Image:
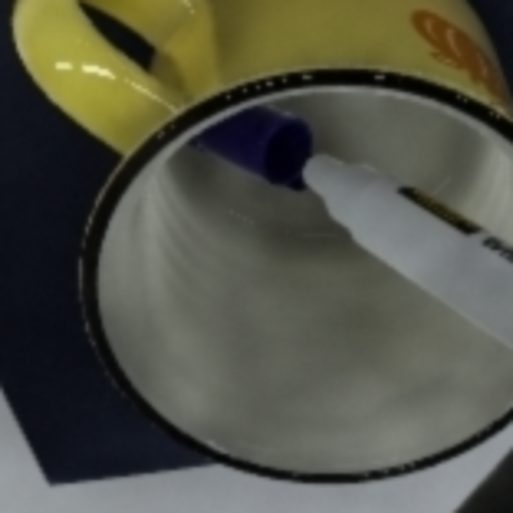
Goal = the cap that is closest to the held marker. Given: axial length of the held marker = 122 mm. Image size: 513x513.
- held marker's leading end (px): (296, 156)
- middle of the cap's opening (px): (287, 151)
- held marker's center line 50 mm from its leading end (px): (454, 259)
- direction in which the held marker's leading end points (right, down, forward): [-0.67, -0.36, 0.65]
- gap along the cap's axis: 7.4 mm
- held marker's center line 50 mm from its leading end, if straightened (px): (482, 238)
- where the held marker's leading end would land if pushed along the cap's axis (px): (273, 146)
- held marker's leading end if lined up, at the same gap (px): (310, 162)
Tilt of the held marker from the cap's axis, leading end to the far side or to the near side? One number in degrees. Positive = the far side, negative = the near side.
6
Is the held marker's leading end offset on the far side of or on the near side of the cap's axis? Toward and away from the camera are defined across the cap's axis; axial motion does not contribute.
near side
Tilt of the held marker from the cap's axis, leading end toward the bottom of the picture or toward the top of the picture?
up
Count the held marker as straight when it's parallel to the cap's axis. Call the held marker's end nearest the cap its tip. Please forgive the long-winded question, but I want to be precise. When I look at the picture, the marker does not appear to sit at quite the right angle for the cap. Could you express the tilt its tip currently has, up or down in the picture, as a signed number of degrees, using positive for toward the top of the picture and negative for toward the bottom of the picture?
+6°
